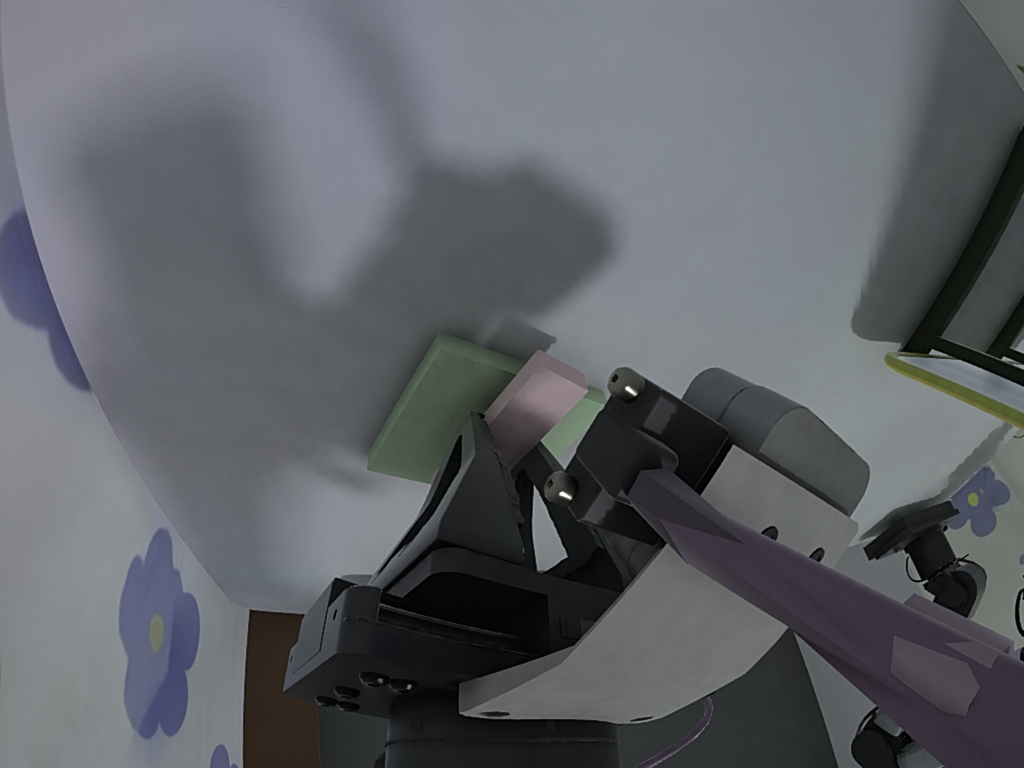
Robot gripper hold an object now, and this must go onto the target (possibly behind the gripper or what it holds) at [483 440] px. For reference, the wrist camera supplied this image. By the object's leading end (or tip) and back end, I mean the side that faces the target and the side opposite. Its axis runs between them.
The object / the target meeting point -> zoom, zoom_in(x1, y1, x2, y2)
zoom_in(250, 90, 750, 590)
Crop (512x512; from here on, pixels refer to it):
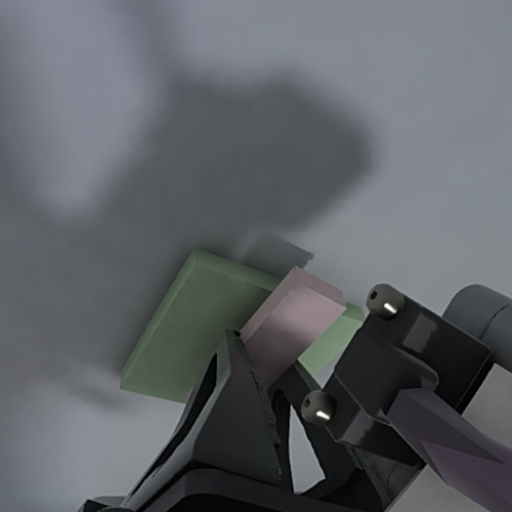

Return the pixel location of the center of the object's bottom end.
[256, 348]

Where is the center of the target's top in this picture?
[239, 359]

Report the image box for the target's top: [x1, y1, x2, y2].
[118, 263, 369, 420]

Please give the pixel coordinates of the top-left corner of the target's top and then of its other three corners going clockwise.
[194, 263], [369, 323], [269, 420], [118, 389]

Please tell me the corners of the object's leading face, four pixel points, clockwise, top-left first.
[295, 265], [342, 290], [227, 411], [186, 395]

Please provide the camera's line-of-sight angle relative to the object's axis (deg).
45

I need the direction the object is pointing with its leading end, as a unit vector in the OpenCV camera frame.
[-0.03, -0.64, 0.77]

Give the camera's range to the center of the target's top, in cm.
19.7 cm

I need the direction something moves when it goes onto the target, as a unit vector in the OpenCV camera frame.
[-0.15, -0.71, 0.69]

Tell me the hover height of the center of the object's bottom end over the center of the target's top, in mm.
9.5

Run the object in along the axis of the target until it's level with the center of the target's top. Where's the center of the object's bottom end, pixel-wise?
[253, 329]

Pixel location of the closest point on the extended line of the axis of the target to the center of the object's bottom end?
[242, 378]

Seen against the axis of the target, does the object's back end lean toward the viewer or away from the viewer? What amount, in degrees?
7° toward

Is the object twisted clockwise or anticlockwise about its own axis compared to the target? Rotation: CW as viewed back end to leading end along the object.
Clockwise

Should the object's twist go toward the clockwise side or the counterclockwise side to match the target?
counterclockwise

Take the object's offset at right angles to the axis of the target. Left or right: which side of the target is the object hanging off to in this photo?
right

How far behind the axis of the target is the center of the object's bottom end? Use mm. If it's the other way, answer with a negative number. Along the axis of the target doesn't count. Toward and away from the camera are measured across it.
-16.9
